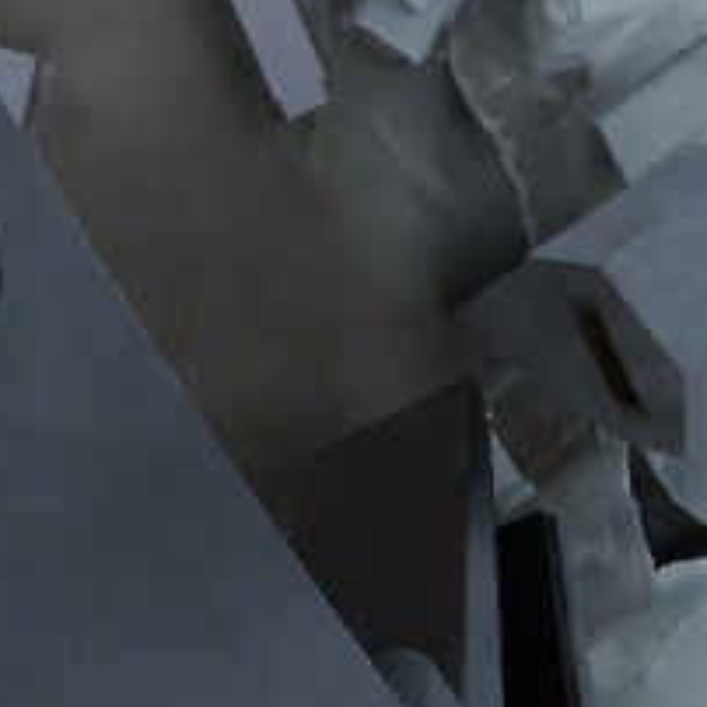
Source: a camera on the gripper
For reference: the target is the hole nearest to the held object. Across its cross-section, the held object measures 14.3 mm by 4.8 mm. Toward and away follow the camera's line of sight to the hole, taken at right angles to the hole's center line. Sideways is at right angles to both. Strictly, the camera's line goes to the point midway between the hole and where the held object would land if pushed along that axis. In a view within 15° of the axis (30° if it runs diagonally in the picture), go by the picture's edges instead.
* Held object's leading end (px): (504, 447)
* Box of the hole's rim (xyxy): [576, 308, 641, 409]
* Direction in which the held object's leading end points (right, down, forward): [0.78, -0.51, 0.37]
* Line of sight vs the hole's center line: 66.1°
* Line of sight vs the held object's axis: 76.2°
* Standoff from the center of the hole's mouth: 18.8 mm
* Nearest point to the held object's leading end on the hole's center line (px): (500, 433)

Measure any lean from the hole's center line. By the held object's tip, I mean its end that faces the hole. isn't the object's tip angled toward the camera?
yes

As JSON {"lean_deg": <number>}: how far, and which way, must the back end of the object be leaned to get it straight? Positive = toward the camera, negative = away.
{"lean_deg": 4.4}

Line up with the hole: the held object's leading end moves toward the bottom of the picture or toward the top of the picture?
Up

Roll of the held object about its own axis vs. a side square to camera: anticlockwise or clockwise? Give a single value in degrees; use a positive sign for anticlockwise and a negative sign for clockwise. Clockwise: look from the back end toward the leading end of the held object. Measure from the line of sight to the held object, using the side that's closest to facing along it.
-25.6
